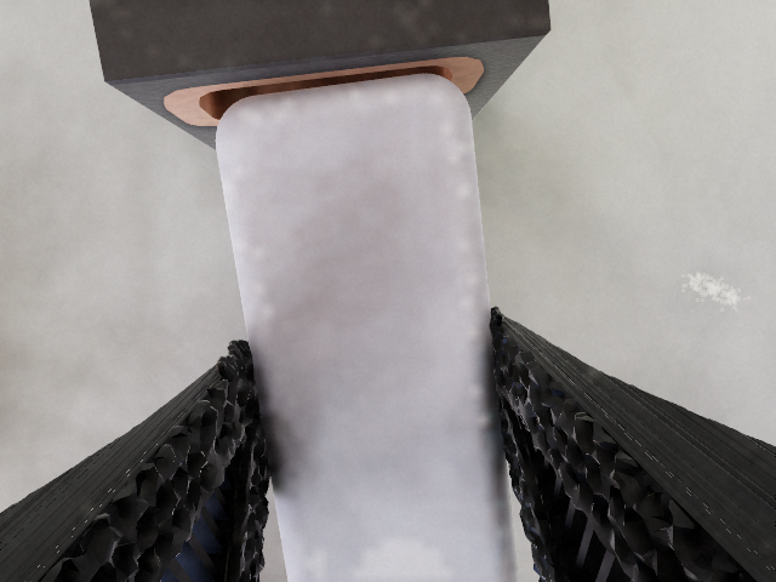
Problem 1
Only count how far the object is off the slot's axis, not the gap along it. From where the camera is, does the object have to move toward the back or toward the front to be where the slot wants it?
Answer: back

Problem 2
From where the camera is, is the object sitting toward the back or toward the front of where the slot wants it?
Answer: front

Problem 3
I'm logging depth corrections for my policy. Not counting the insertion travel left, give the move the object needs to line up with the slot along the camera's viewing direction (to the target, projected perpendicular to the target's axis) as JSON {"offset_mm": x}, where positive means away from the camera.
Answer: {"offset_mm": 6.7}

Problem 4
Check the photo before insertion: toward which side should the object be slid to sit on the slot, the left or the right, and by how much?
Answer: The left, 2.3 mm

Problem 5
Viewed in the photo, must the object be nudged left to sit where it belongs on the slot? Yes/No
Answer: Yes

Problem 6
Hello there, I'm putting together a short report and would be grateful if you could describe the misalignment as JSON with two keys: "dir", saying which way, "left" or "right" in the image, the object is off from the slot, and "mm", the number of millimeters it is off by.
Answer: {"dir": "right", "mm": 2.3}
